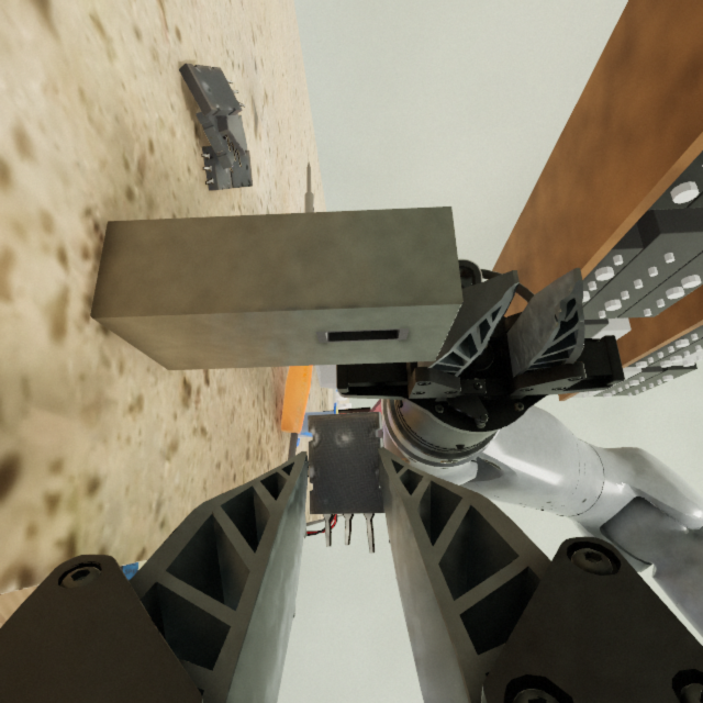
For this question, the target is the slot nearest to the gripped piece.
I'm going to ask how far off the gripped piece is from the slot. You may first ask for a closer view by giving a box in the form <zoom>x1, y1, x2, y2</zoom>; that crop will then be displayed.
<zoom>90, 240, 520, 670</zoom>
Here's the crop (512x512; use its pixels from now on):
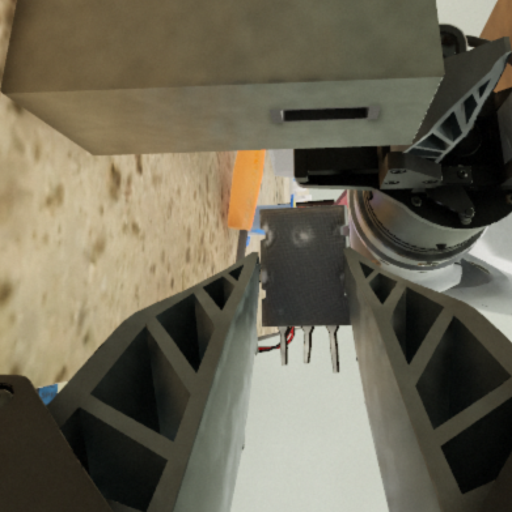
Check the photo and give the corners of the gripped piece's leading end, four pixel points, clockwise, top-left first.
[259, 209], [344, 204], [347, 205], [265, 210]
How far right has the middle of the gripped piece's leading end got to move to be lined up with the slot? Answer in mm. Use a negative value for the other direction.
5.8
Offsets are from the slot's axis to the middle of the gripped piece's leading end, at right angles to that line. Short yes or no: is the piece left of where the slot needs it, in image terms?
Yes
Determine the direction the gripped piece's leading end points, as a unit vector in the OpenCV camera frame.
[-0.04, -0.98, 0.20]
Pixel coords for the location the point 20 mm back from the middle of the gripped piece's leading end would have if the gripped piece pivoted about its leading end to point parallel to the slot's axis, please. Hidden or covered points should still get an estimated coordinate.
[305, 299]
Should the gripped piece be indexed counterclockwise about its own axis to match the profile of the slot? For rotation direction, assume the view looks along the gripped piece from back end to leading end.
no
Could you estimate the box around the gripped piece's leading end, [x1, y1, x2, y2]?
[259, 204, 347, 210]
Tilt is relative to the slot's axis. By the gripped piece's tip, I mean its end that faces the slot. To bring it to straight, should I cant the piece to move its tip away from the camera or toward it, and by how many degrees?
Tip away from the camera, 8°
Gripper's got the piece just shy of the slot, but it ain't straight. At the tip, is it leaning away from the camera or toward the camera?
Toward
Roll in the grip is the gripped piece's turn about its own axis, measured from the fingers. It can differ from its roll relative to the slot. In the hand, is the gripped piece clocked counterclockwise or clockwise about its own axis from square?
counterclockwise
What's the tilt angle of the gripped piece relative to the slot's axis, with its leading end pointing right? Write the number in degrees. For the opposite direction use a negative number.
-1
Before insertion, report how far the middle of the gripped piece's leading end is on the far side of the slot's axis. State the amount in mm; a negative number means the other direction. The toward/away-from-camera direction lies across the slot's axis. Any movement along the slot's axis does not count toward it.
-6.6
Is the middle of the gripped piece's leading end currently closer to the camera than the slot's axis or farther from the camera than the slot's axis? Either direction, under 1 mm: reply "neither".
closer
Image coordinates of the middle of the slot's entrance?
[324, 114]
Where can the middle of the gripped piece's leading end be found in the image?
[303, 207]
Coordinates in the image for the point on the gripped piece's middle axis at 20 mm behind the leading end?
[306, 298]
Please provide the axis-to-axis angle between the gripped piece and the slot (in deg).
8
